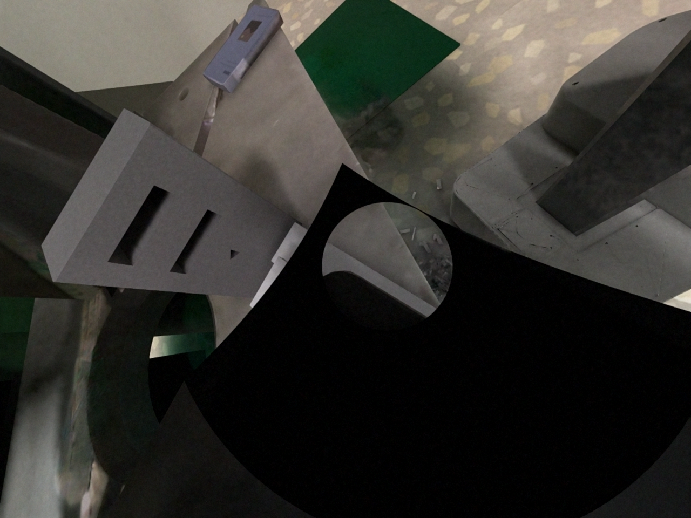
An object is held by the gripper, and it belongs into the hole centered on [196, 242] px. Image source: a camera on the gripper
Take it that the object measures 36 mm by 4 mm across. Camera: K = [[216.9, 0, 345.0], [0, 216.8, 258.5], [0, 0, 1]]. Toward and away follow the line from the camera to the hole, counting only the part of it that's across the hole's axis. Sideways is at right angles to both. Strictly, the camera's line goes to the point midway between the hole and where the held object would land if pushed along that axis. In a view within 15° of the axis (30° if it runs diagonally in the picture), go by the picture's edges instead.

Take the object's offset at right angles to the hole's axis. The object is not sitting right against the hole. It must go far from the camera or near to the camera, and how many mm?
Near to the camera, by 27.0 mm.
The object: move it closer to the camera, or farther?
Closer
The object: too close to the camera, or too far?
Too far
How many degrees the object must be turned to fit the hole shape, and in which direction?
2° clockwise
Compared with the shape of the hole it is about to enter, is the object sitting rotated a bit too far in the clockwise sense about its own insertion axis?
No
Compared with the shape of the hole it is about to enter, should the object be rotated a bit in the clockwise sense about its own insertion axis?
Yes
